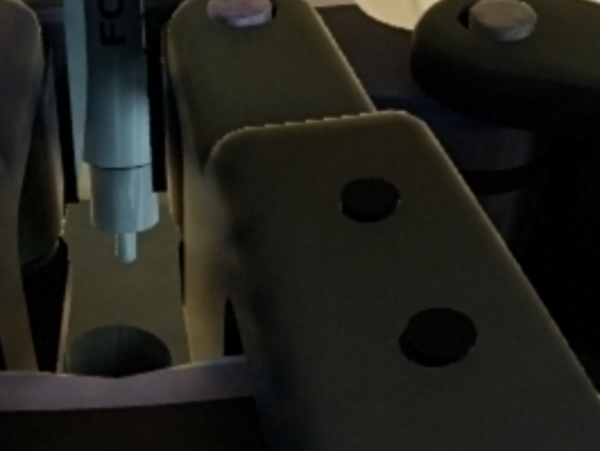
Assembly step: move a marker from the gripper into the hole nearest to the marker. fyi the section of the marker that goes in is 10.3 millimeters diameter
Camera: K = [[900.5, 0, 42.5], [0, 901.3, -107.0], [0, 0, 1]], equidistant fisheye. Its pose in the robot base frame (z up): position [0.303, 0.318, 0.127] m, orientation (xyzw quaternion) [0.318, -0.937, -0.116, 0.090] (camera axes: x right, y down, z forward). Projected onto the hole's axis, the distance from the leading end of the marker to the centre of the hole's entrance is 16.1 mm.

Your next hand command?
Swing the marker's rear end 6° right and 15° toward the camera, pivoting on its leading end. Move the marker 2.0 mm toward the camera. Then push it straight in.

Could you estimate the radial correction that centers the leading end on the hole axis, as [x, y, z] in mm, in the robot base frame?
[0.3, 0.3, 1.9]

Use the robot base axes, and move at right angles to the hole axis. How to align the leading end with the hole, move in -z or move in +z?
+z

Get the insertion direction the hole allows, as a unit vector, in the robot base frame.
[-0.61, 0.79, 0.00]
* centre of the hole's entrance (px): (119, 360)
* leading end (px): (126, 262)
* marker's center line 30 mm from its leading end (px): (115, 34)
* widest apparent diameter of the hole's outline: 106 px
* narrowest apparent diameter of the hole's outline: 72 px
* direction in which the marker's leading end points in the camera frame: [0.06, 1.00, 0.01]
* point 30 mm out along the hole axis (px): (132, 183)
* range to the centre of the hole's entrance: 12.7 cm
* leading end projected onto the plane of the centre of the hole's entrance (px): (119, 350)
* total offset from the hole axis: 2.0 mm
